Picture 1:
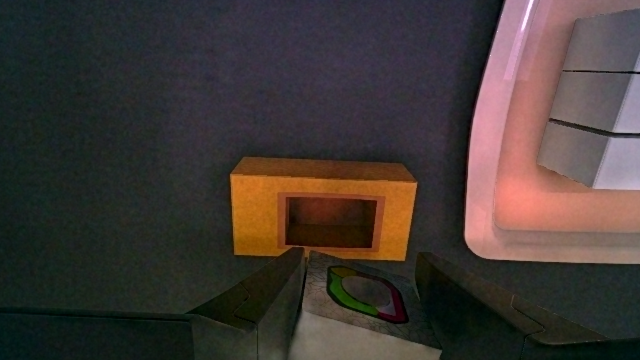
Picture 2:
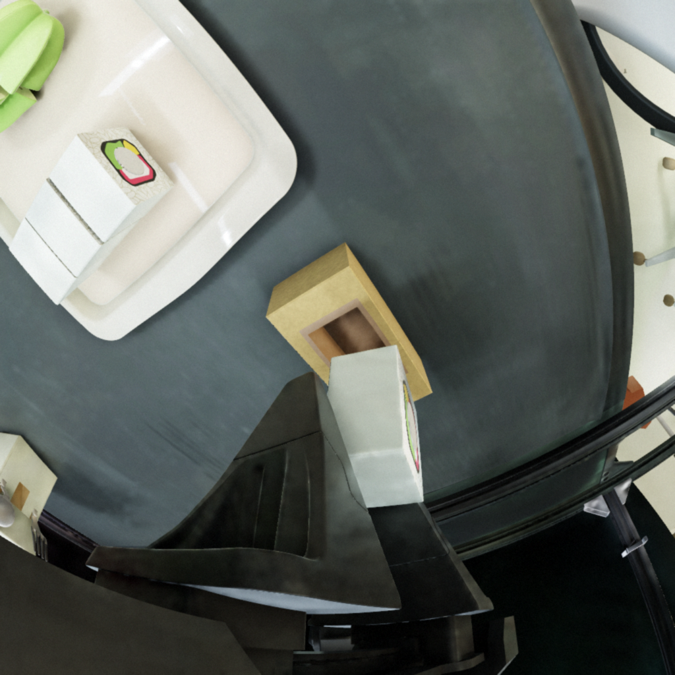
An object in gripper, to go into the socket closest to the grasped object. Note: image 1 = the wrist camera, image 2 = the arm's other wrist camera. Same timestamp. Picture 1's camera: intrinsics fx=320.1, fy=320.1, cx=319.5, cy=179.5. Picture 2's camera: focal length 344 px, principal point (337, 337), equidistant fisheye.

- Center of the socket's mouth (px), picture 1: (330, 223)
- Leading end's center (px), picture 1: (350, 289)
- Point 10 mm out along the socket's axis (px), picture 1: (330, 234)
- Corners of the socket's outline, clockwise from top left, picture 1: (285, 196), (377, 199), (371, 248), (285, 245)
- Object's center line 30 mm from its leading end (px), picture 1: (357, 345)
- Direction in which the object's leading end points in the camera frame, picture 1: [0.03, -0.19, 0.98]
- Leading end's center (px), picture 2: (377, 386)
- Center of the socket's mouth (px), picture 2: (357, 353)
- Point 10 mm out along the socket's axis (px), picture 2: (358, 367)
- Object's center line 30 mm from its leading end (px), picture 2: (378, 463)
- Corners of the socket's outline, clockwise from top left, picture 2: (306, 335), (357, 306), (402, 369), (356, 392)
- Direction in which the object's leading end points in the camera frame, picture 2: [0.06, -0.67, 0.74]
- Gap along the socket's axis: 33.6 mm
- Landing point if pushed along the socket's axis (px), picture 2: (367, 332)
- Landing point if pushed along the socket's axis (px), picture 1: (343, 241)
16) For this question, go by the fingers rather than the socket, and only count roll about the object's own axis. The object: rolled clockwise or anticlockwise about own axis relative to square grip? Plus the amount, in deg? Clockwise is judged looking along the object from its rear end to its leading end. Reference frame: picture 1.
Clockwise, 15°
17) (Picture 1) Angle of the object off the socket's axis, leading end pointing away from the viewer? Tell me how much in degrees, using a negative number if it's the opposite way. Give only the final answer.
9
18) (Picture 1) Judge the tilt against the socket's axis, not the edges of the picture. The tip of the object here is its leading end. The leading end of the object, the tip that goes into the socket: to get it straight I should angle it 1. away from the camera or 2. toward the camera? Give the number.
2
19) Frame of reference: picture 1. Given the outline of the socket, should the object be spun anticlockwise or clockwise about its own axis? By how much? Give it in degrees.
Anticlockwise, 14°
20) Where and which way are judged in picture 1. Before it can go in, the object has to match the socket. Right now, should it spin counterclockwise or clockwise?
counterclockwise
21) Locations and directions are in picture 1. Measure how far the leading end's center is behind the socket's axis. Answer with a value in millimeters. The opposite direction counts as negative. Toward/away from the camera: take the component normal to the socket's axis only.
10.5
